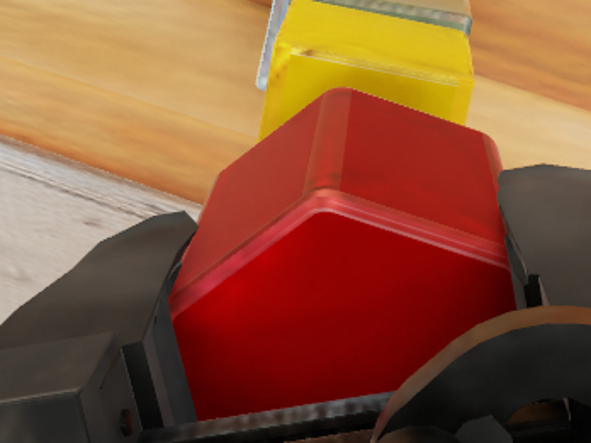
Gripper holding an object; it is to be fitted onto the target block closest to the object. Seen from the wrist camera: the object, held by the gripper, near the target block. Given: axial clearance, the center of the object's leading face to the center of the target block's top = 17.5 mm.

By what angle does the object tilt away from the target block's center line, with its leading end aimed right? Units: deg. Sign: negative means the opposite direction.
-1
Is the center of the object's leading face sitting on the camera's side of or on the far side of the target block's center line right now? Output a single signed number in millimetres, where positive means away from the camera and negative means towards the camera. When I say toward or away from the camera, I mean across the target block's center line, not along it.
+4
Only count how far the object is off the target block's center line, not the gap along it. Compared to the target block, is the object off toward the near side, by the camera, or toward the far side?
Toward the far side, 4 mm.
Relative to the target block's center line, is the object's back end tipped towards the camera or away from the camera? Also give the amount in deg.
Towards, 3 degrees
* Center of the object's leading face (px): x=366, y=236
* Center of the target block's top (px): x=355, y=159
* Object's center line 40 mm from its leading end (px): x=358, y=383
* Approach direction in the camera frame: [0.04, -0.36, 0.93]
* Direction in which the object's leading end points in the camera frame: [0.03, -0.32, 0.95]
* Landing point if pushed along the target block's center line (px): x=370, y=186
